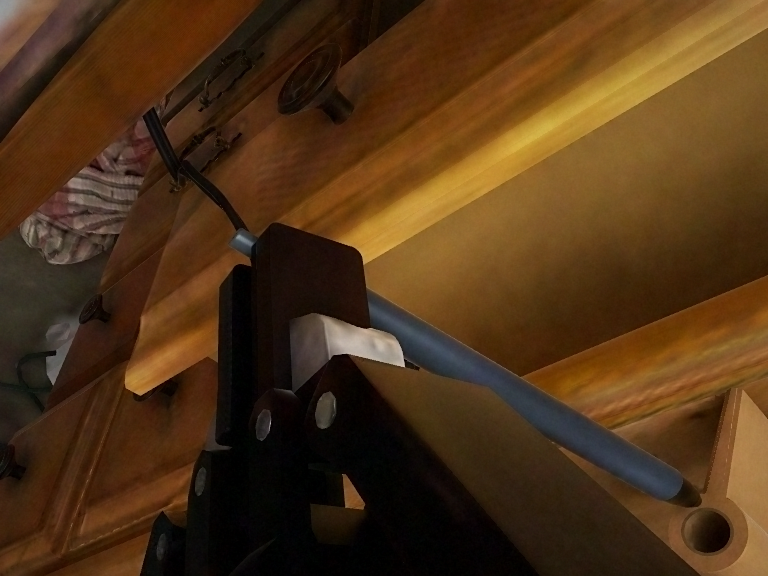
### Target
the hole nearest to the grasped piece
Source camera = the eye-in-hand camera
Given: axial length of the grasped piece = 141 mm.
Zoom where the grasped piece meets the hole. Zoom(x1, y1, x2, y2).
zoom(600, 426, 750, 576)
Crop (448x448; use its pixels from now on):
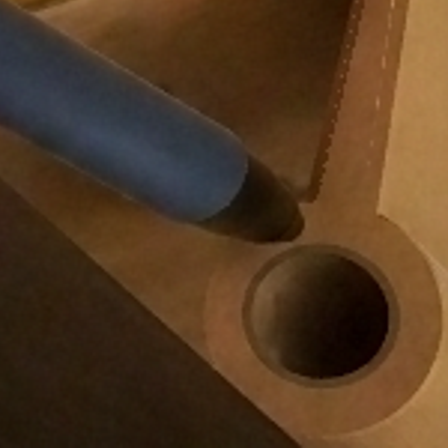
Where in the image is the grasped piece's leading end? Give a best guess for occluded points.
[291, 226]
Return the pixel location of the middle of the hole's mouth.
[319, 314]
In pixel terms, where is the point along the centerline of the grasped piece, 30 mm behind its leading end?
[57, 92]
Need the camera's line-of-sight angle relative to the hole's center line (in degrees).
28.1 degrees
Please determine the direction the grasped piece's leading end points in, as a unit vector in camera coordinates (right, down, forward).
[0.81, 0.48, 0.34]
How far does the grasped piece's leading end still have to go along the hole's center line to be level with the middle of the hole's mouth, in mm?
3 mm
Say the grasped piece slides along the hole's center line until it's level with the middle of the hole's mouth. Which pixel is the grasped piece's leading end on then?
[305, 239]
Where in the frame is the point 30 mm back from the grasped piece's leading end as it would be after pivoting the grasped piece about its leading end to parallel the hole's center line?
[137, 90]
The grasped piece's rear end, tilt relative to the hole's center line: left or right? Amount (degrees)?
left, 13.5 degrees
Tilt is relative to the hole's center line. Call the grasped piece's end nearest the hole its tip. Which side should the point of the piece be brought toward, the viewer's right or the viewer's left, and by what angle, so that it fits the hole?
The viewer's left, 13.5°
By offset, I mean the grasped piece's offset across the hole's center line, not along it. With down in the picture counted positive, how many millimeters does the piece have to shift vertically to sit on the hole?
7 mm
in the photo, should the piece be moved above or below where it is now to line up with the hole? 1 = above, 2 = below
2
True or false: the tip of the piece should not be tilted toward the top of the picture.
False
